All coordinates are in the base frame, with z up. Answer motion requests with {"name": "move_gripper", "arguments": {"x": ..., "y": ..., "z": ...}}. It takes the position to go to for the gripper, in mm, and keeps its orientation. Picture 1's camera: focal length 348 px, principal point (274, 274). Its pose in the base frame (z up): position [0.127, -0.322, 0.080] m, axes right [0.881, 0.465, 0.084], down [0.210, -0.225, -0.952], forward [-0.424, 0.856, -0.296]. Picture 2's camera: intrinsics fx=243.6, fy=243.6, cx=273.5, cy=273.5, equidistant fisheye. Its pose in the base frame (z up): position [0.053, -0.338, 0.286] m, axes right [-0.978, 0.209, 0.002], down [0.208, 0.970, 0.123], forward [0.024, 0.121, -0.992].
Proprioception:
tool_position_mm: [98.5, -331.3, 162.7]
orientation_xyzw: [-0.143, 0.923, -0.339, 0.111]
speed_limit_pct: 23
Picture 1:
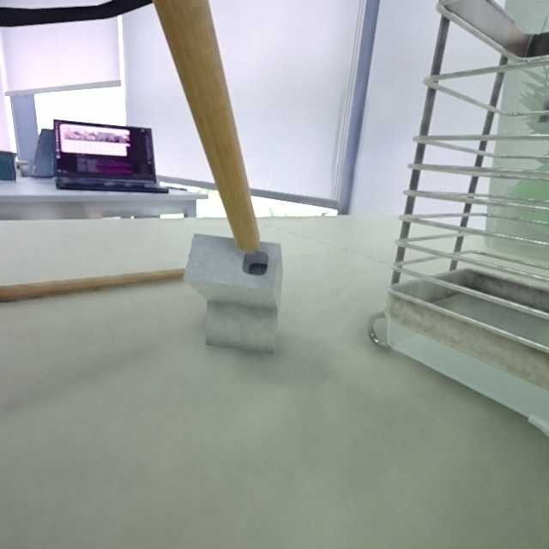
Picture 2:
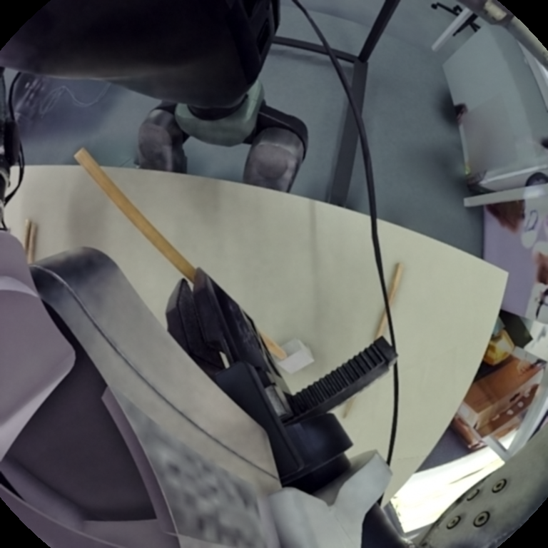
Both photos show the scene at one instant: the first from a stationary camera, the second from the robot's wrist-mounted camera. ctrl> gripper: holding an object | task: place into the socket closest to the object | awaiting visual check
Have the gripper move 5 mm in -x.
{"name": "move_gripper", "arguments": {"x": 93.5, "y": -331.3, "z": 162.7}}

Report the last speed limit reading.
23%
